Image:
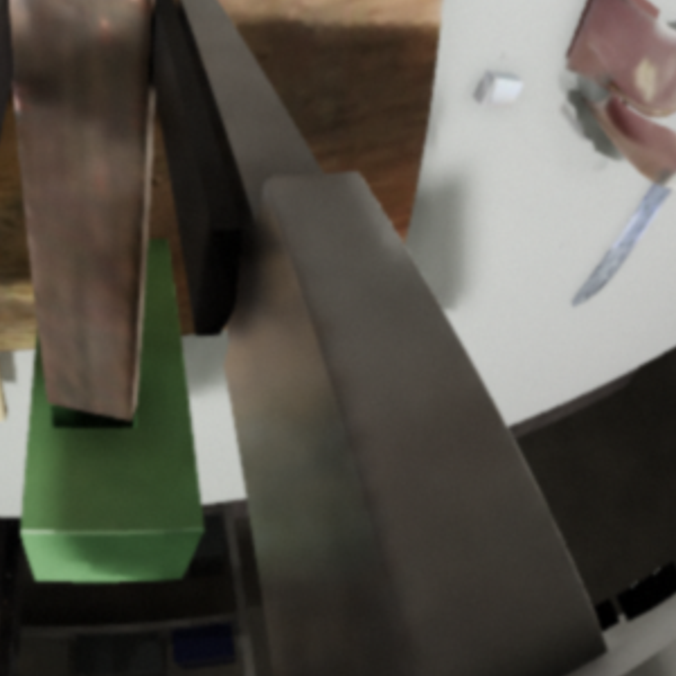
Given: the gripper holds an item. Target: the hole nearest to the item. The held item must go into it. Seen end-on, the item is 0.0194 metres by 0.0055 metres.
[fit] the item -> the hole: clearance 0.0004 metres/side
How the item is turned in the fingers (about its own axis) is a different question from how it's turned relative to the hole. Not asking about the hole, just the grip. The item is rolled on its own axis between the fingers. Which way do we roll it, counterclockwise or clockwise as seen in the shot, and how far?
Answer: Counterclockwise, 16°
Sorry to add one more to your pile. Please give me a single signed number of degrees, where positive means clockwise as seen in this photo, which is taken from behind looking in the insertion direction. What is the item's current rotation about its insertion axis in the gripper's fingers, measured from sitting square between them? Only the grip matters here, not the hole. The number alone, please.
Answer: 16
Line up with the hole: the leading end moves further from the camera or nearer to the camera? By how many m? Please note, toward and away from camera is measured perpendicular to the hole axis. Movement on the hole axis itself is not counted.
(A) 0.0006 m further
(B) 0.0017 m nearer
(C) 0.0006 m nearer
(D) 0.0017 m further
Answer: D
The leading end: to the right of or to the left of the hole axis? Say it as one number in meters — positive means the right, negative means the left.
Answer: -0.0003
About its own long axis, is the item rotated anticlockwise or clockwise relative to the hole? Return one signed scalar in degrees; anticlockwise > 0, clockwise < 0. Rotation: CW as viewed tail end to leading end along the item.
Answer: -15
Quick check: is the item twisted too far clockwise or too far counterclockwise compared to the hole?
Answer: clockwise
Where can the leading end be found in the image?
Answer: (92, 403)
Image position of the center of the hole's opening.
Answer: (93, 416)
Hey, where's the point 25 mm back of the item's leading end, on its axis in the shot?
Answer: (90, 339)
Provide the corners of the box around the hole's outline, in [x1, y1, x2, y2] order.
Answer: [49, 405, 136, 427]
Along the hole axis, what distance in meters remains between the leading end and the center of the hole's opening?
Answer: 0.0093 m
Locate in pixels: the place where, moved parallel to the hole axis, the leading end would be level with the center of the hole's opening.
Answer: (92, 422)
